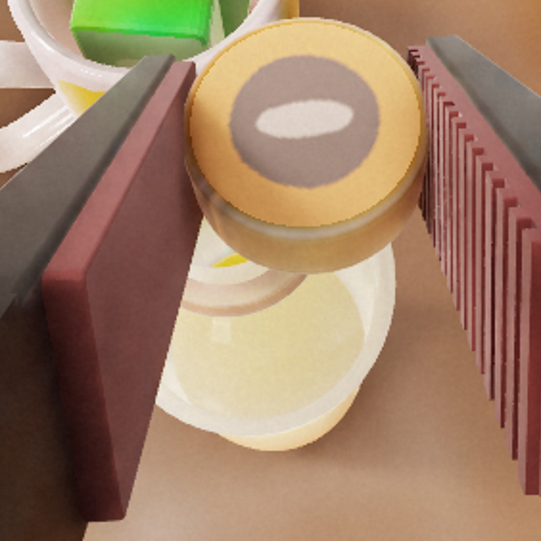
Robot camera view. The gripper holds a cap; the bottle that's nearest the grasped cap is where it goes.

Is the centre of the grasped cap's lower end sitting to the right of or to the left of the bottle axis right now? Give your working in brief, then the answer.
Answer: Leading end at (308,164), bottle at (224,208)
Gap along the axis ≈ 25.8 mm
Pushed straight on, it lands at (309,217)
Its miss has a component of 81.8 px to the right
Scale that way ≈ 5.9 px/mm
Offset = 81.8 / 5.9 = 13.9 mm
Answer: right
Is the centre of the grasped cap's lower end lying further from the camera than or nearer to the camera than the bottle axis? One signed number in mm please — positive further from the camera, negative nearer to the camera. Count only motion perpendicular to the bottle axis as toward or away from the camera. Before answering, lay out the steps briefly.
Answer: Leading end at (308,164), bottle at (224,208)
Gap along the axis ≈ 25.8 mm
Pushed straight on, it lands at (309,217)
Its miss has a component of 23.9 px nearer to the camera
Scale that way ≈ 5.63 px/mm
Offset = 23.9 / 5.63 = 4.2 mm
Answer: -4.2
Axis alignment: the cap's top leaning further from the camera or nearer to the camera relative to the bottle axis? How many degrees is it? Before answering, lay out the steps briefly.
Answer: If it were straight, the cap would be seen about 20° from end-on
It's seen about 25° from end-on
Its top leans 25 - 20 = 5° further from the camera, so its leading end points nearer to the camera
Answer: further, 5°
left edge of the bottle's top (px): (126,226)
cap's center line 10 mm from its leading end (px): (305,132)
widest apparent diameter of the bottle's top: 197 px
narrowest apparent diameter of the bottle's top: 182 px
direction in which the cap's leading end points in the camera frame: [0.04, 0.43, 0.90]
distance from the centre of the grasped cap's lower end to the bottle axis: 14.5 mm
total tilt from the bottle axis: 5°
